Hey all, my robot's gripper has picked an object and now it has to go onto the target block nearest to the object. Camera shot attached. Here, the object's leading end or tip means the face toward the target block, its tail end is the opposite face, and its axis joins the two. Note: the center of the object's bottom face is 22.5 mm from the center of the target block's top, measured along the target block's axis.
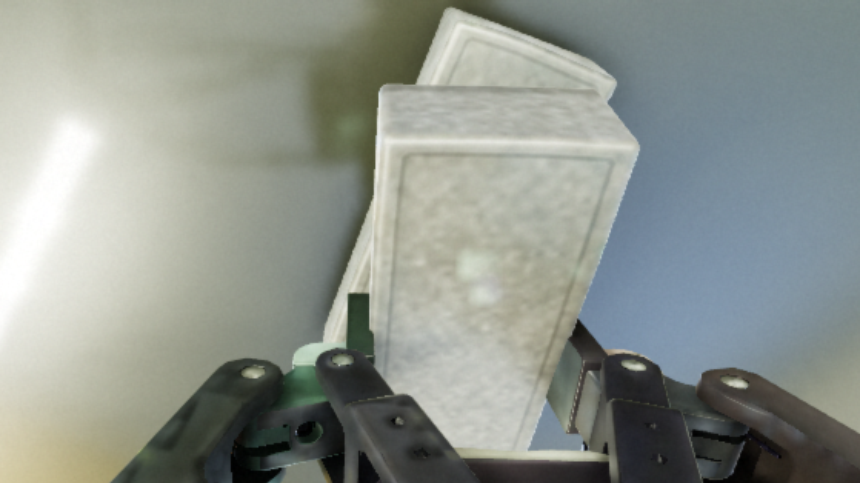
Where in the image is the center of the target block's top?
[445, 250]

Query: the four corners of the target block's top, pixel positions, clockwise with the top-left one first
[454, 14], [625, 80], [438, 405], [316, 371]

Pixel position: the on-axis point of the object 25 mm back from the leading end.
[460, 359]

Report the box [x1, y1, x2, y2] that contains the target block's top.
[316, 14, 625, 405]

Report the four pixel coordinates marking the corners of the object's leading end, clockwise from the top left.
[379, 80], [598, 86], [493, 432], [360, 428]

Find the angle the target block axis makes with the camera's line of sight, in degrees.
28.7°

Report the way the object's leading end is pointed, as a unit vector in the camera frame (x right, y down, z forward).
[0.02, -0.68, 0.73]

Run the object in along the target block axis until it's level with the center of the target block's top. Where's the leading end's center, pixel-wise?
[443, 262]

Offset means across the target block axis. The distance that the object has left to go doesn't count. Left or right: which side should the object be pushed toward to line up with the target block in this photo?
right

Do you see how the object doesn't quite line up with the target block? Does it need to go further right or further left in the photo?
It needs to go further right.

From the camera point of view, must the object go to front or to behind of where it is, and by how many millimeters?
To front, 4.2 mm

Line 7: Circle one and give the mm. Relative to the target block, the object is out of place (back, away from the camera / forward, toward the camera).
Back, away from the camera, 4.2 mm

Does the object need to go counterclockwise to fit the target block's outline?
No

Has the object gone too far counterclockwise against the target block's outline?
Yes

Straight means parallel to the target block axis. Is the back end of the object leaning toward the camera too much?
No

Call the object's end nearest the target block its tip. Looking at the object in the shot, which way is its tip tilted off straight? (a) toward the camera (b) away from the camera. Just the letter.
a

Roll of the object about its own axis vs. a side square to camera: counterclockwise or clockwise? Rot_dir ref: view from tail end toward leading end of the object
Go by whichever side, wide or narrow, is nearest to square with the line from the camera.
Clockwise
